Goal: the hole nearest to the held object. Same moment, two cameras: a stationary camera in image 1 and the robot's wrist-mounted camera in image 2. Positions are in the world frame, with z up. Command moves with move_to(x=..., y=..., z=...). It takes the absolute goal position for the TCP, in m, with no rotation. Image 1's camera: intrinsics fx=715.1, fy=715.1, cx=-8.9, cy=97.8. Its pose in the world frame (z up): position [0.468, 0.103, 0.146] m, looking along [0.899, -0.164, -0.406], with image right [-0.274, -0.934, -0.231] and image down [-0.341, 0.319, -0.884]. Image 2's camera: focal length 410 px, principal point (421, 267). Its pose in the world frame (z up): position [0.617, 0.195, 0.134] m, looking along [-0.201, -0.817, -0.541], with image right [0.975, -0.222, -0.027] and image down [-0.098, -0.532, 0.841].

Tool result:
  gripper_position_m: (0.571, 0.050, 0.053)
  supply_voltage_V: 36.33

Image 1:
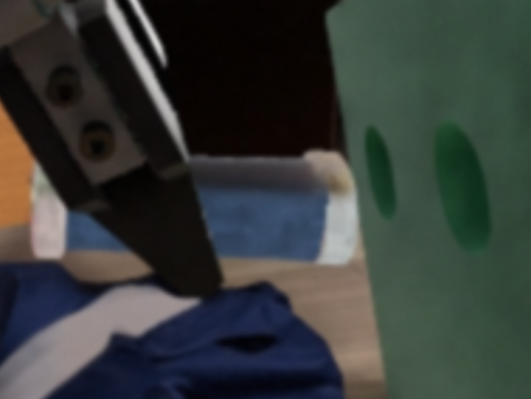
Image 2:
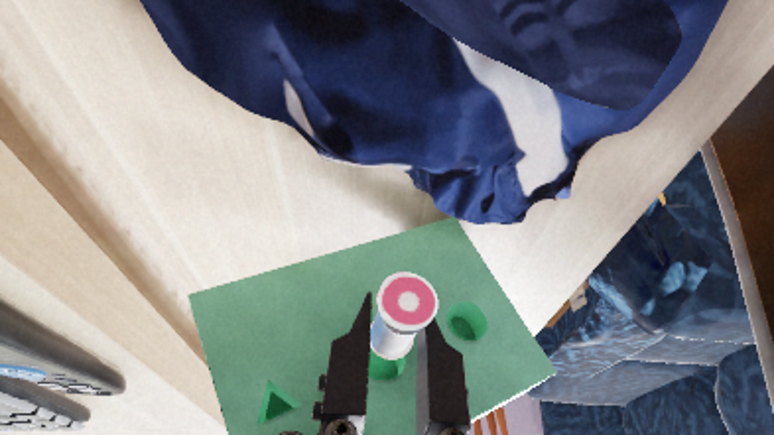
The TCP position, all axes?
(0.571, 0.050, 0.053)
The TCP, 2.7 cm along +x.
move_to(x=0.598, y=0.050, z=0.053)
